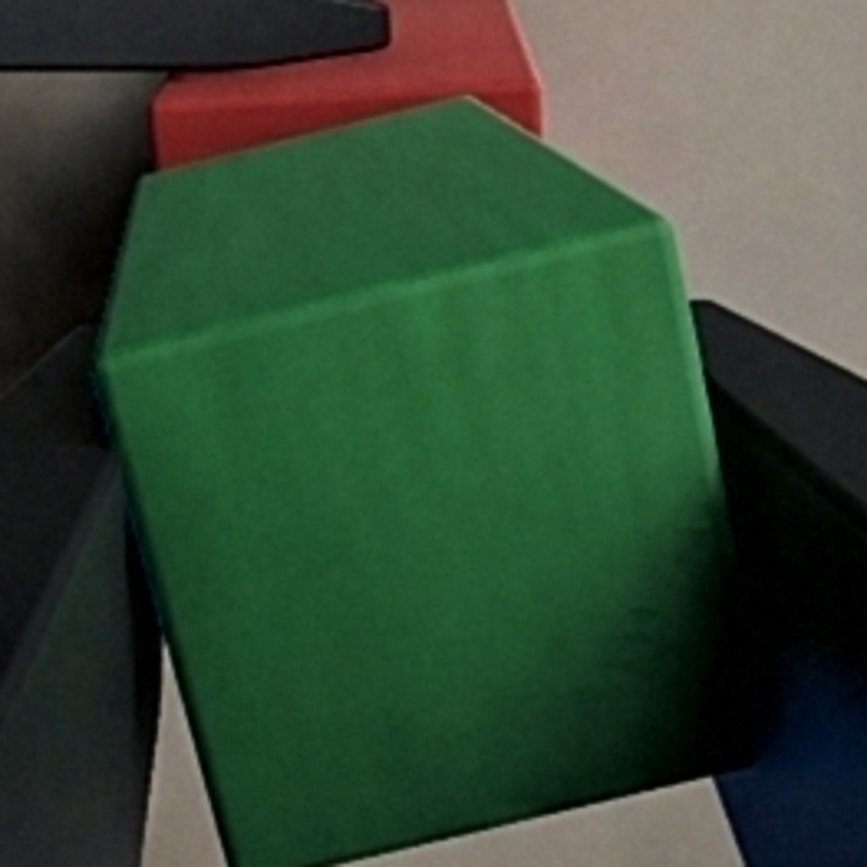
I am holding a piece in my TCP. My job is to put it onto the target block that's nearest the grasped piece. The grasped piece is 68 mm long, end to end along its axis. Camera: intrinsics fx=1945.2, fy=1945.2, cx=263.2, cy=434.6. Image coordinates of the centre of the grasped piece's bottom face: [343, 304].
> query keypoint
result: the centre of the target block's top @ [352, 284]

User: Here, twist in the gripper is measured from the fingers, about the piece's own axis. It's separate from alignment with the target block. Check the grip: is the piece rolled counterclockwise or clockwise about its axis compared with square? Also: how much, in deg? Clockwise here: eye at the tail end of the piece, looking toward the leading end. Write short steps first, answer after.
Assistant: Across its leading end, its midline runs from [177, 344] to [509, 262]
Square in the fingers, that would run from [172, 312] to [513, 295]
So it's rolled about 11° counterclockwise
=> 11° counterclockwise

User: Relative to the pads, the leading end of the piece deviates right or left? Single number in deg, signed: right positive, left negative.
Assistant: 0

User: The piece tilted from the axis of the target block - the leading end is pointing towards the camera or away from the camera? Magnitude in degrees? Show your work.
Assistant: Leading end at [343, 304]
50 mm back along its center line: [406, 469]
If it were straight, that would be at [309, 559]
The difference has a component of 97.7 px towards the camera
At about 16.19 px/mm, that's 97.7 / 16.19 = 6.0 mm
Its tail end leans asin(6.0 / 50) = 7° that way, so its leading end points away from the camera
=> 7° away

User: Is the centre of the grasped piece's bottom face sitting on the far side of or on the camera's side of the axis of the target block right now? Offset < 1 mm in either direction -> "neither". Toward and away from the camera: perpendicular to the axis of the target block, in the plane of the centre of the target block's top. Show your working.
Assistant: Leading end at [343, 304], target block at [352, 284]
Gap along the axis ≈ 3.8 mm
Pushed straight on, it lands at [344, 290]
Its miss has a component of 7.4 px away from the camera
Scale that way ≈ 11.59 px/mm
Offset = 7.4 / 11.59 = 0.6 mm
=> neither

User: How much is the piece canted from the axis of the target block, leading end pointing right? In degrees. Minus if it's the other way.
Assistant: -6

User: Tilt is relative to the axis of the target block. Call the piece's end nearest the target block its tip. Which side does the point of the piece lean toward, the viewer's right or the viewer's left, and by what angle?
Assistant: The viewer's left, 6°

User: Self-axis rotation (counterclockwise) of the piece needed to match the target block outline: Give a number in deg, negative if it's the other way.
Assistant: -10

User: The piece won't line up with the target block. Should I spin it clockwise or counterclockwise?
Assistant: Spin it 10° clockwise.
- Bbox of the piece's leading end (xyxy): [133, 91, 544, 505]
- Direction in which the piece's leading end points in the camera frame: [-0.03, -0.25, 0.97]
